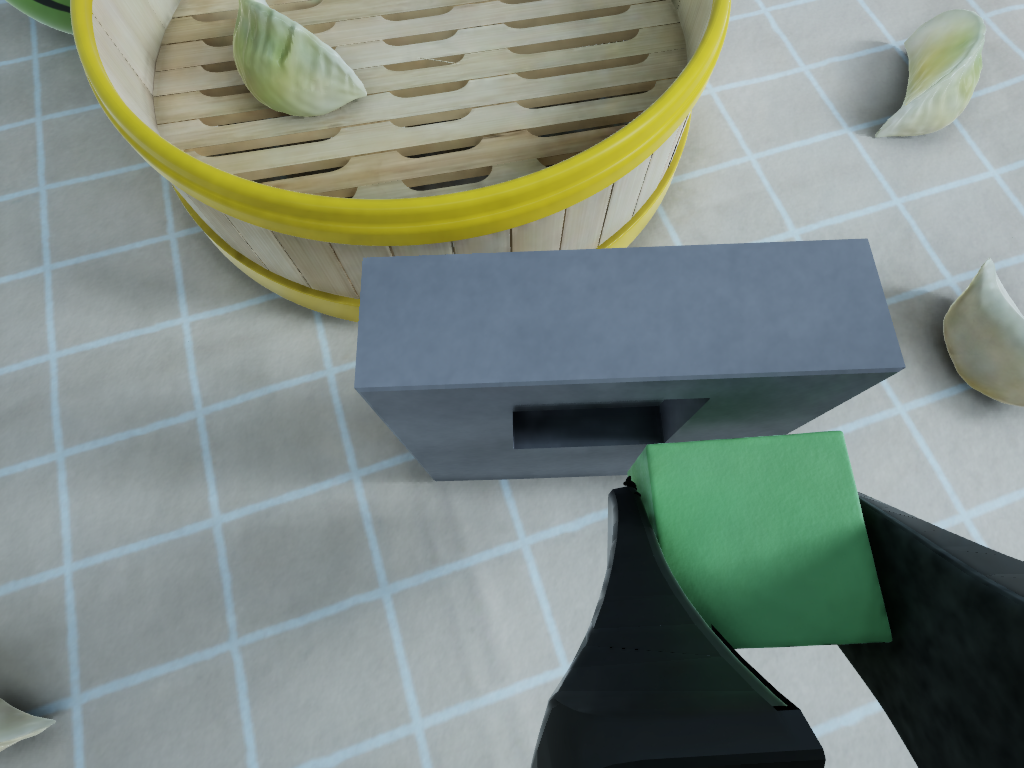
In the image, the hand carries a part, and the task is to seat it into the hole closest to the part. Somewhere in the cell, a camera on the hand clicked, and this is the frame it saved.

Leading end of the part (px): (718, 453)
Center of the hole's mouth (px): (598, 427)
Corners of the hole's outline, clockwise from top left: (510, 405), (711, 397), (664, 443), (513, 449)
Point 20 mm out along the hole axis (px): (606, 515)
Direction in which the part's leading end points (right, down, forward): [-0.05, -0.95, 0.30]
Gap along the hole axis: 9 mm
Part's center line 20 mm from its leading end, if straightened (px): (735, 554)
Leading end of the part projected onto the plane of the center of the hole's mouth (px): (711, 410)
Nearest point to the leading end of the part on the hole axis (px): (601, 467)
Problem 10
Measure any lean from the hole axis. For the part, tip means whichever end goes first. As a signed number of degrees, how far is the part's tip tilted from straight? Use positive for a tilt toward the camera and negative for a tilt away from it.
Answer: +2°
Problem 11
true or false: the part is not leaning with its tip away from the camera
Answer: true
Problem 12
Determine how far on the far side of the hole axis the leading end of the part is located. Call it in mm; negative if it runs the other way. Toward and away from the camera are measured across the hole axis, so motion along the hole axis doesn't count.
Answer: -5
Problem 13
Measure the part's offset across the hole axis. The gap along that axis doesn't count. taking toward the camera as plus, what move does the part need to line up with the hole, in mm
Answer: -5 mm
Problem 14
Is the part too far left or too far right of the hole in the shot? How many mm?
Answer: Right, 25 mm
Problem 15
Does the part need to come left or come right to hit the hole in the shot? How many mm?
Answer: Left, 25 mm
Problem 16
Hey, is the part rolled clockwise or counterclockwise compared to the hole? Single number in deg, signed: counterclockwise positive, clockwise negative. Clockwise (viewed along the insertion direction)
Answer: +5
